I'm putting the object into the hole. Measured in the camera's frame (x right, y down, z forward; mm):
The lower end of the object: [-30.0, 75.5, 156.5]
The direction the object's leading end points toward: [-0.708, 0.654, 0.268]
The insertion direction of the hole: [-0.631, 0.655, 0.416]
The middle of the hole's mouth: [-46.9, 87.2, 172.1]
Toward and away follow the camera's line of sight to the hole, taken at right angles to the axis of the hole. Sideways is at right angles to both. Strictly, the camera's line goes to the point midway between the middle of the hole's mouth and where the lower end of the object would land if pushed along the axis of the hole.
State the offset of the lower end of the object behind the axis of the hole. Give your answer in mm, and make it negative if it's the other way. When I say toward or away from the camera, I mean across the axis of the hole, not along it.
-5

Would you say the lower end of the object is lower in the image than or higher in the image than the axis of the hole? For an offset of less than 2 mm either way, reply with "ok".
lower

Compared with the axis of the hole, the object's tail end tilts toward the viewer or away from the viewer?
away
